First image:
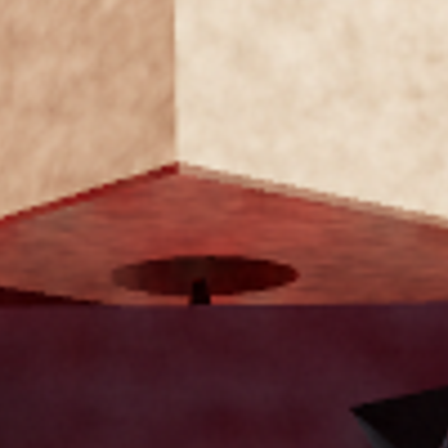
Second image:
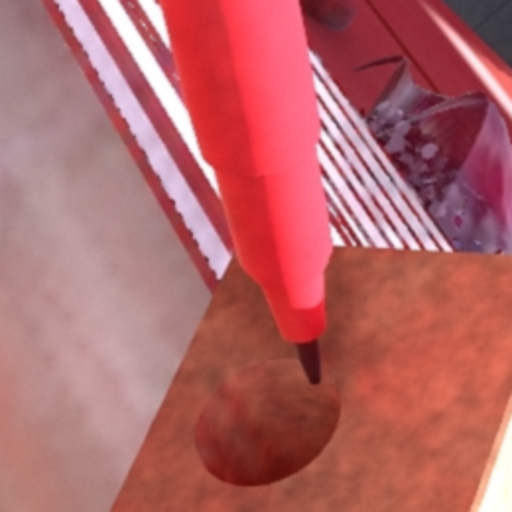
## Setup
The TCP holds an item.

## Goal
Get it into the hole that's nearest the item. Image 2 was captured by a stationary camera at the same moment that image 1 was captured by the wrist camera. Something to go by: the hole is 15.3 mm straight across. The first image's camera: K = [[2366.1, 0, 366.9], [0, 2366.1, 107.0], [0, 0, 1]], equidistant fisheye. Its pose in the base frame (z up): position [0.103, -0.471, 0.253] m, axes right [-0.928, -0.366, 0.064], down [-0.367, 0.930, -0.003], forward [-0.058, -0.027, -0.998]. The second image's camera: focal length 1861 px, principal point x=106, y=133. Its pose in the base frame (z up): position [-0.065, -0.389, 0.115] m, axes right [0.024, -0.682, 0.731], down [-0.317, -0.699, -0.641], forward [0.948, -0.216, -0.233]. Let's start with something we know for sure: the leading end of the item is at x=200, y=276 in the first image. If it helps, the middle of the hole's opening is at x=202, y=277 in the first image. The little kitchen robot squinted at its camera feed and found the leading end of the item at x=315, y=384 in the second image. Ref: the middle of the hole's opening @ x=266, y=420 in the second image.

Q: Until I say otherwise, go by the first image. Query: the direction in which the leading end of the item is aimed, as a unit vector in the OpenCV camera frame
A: [-0.04, -0.88, 0.47]
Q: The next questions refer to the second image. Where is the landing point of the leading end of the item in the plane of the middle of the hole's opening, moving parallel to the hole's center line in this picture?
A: x=320, y=391
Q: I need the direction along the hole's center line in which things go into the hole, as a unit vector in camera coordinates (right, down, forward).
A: [0.41, 0.68, 0.60]
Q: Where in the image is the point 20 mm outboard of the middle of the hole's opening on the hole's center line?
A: x=187, y=292
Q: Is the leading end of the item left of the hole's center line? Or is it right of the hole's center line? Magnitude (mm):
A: 6 mm right
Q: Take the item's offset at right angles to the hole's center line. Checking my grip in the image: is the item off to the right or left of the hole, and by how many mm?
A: Right, 6 mm
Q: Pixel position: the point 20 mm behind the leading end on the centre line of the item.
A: x=281, y=233
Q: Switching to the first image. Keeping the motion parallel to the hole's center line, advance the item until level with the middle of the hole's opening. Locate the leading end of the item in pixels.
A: x=199, y=260
